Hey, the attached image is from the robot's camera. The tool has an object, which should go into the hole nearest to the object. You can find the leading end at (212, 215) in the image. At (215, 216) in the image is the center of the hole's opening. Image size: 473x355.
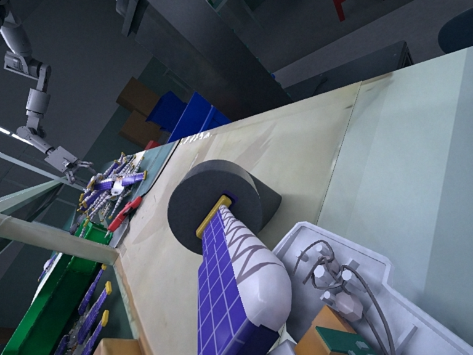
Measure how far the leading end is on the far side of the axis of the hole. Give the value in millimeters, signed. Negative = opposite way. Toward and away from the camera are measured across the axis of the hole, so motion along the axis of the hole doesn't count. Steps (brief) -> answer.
Leading end at (212, 215), hole at (215, 216)
Gap along the axis ≈ 4.0 mm
Pushed straight in, it lands at (213, 213)
Its miss has a component of 2.9 px closer to the camera
Scale that way ≈ 1.03 px/mm
Offset = 2.9 / 1.03 = 2.8 mm
Final answer: -2.8
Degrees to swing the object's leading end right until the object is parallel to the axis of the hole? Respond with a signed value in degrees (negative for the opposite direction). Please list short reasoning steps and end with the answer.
Leading end at (212, 215)
50 mm back along its center line: (221, 242)
If it were straight, that would be at (207, 249)
The difference has a component of 13.7 px right
At about 1.56 px/mm, that's 13.7 / 1.56 = 8.8 mm
Its tail end leans asin(8.8 / 50) = 10° that way, so its leading end points left
Final answer: 10
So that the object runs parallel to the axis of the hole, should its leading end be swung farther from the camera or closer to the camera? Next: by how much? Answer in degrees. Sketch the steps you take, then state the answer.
Leading end at (212, 215)
50 mm back along its center line: (221, 242)
If it were straight, that would be at (207, 249)
The difference has a component of 7.3 px closer to the camera
At about 1.37 px/mm, that's 7.3 / 1.37 = 5.3 mm
Its tail end leans asin(5.3 / 50) = 6° that way, so its leading end points farther from the camera
Final answer: Closer, 6°
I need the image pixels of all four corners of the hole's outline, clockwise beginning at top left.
(223, 192), (236, 200), (207, 238), (195, 231)
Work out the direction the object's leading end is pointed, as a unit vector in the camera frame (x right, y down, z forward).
[-0.22, -0.19, 0.96]
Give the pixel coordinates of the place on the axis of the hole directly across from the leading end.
(215, 218)
